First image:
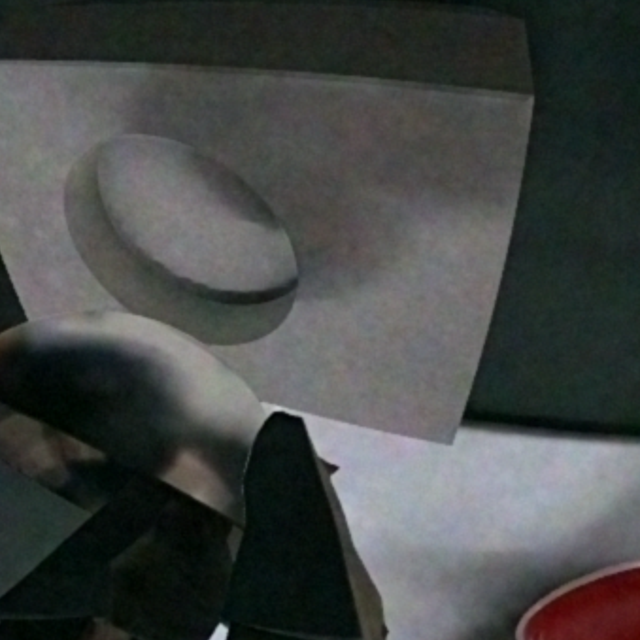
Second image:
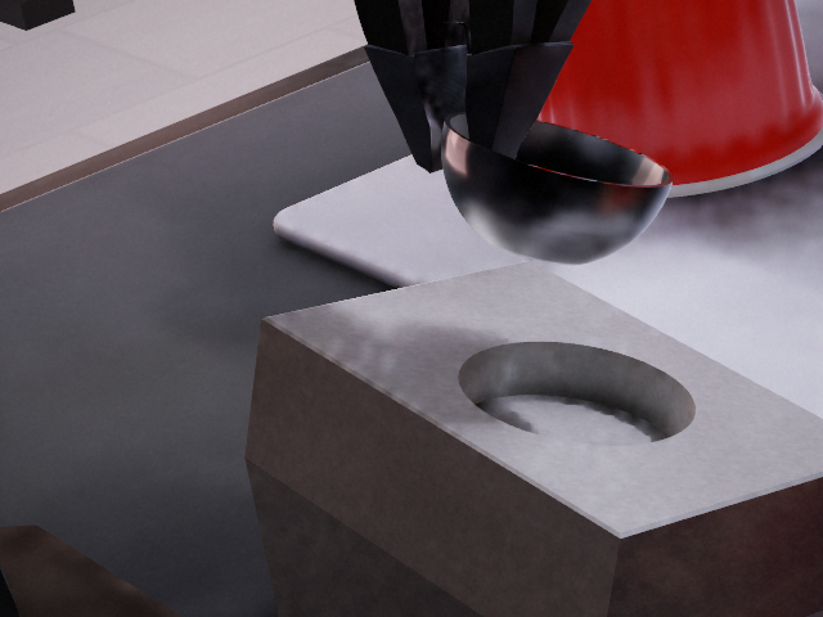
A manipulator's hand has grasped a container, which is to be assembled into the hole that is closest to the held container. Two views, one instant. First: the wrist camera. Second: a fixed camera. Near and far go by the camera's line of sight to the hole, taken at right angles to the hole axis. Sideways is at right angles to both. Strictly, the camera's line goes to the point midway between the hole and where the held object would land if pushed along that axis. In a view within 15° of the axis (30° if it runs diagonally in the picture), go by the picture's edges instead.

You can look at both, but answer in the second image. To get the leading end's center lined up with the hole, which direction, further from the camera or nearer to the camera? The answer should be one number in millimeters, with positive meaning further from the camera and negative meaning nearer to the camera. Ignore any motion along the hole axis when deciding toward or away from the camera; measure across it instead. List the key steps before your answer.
The second image: leading end at [533, 246], hole at [577, 391]
The first image: leading end at [165, 362], hole at [171, 251]
Let g be the gap along the axis, d the offset away from the second image's camera, and s the offset to the right in the second image
s ≈ -14.5 mm
In the second image it looks 29.7 mm out along the axis: 0.91 g + 0.41 d = 29.7
In the first image it looks 9.5 mm across the axis (right is positive): 0.98 d - 0.18 s = 9.5
Solving: g = 29.5 mm, d = 7.0 mm
So: -7.0
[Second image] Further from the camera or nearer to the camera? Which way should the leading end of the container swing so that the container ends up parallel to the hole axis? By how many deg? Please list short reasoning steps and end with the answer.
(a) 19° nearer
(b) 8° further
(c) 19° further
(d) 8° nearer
Leading end at [533, 246]
20 mm back along its center line: [556, 158]
If it were straight, that would be at [546, 160]
The difference has a component of 4.4 px further from the camera
At about 1.57 px/mm, that's 4.4 / 1.57 = 2.8 mm
Its tail end leans asin(2.8 / 20) = 8° that way, so its leading end points nearer to the camera
So: b
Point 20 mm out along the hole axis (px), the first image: [119, 319]
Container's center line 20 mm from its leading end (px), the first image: [105, 477]
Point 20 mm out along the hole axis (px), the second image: [590, 308]
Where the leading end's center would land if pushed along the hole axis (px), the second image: [514, 368]
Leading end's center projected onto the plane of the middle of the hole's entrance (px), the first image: [240, 246]
